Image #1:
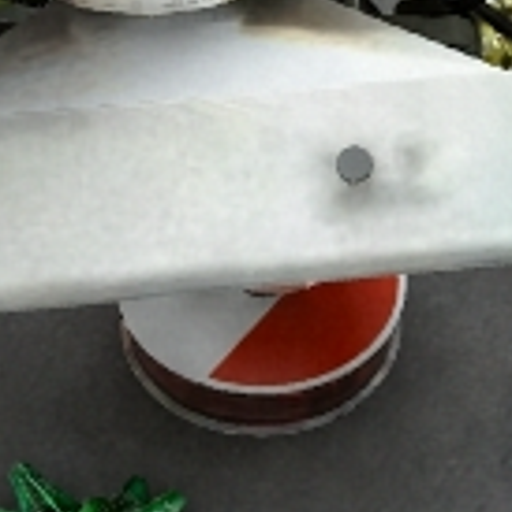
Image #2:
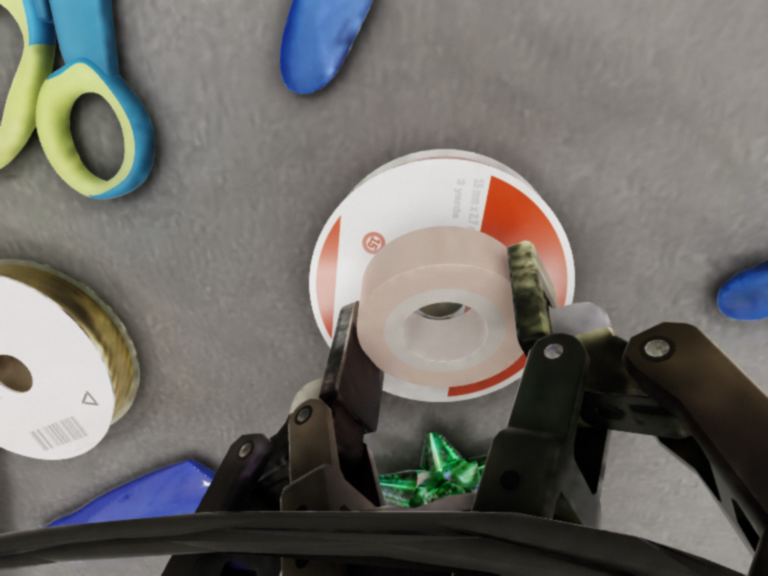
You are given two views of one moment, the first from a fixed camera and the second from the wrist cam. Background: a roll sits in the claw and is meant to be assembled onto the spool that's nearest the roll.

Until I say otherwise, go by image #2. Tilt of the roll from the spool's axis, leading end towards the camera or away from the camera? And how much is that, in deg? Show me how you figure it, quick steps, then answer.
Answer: If it were straight, the roll would be seen about 24° from end-on
It's seen about 42° from end-on
Its tail end leans 42 - 24 = 18° away from the camera, so its leading end points towards the camera
So: Towards, 18°
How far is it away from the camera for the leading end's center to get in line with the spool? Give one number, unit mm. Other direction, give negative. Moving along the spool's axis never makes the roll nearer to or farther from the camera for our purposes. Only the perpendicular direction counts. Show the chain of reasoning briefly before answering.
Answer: Image #2: leading end at (440, 291), spool at (438, 293)
Image #1: leading end at (277, 222), spool at (263, 273)
Let g be the gap along the axis, d the offset away from image #2's camera, and s the offset to the right in image #2
s ≈ 0.9 mm
In image #2 it looks -0.7 mm out along the axis: 0.4 g + 0.91 d - 0.01 s = -0.7
In image #1 it looks 17.7 mm out along the axis: 0.63 g - 0.72 d - 0.28 s = 17.7
Solving: g = 18.4 mm, d = -8.8 mm
So: 8.8
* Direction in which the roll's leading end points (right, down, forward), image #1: [-0.06, 0.45, 0.89]
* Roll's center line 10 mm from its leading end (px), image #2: (442, 312)
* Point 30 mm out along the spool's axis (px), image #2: (441, 332)
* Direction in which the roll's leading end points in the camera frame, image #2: [0.04, -0.66, 0.75]
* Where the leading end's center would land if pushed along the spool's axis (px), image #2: (439, 271)
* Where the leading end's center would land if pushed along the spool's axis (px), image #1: (275, 256)
